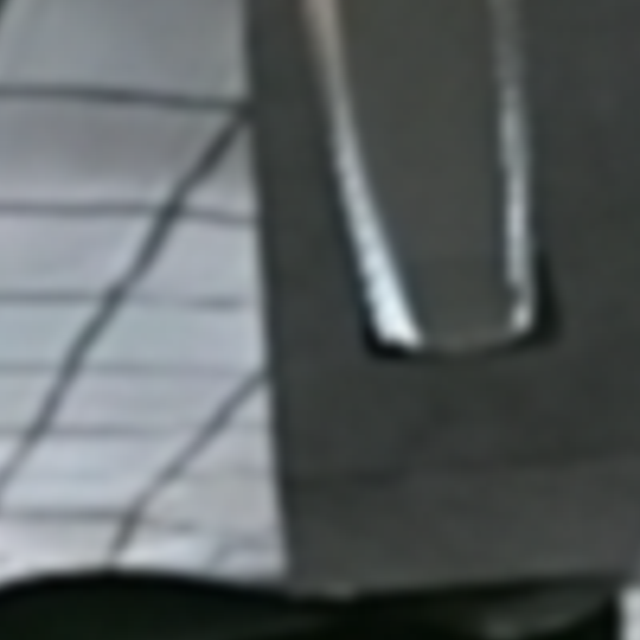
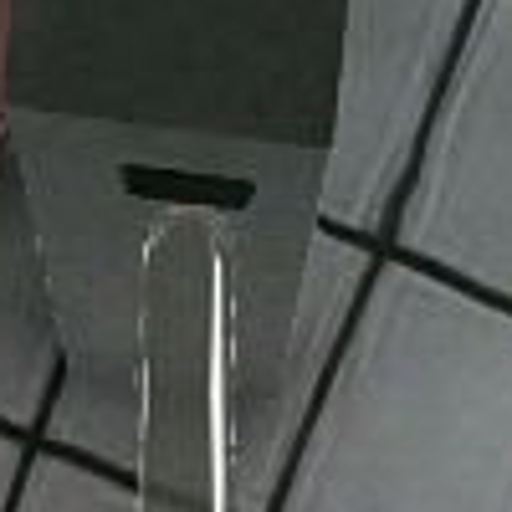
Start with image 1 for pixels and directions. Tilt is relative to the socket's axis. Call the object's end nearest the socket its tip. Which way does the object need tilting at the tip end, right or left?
Left
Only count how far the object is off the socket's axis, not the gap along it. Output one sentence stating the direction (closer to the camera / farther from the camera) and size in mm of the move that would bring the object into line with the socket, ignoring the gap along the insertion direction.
Move it 3.1 mm farther from the camera.
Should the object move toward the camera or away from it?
away
